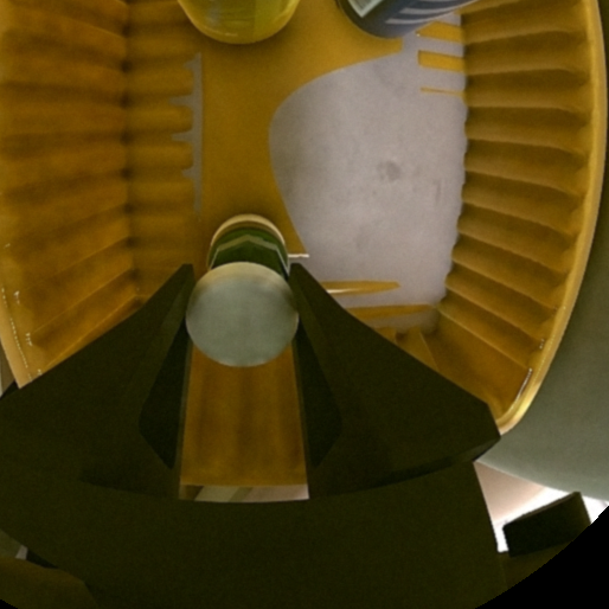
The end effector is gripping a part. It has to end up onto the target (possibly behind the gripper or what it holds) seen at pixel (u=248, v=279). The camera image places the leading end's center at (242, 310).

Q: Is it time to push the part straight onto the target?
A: Not yet. Shift the part 1.8 mm right and 5.4 mm toward the camera. Then guide it straight on.
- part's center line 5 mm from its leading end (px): (242, 318)
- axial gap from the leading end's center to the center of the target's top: 11.4 mm
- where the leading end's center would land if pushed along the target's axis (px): (242, 293)
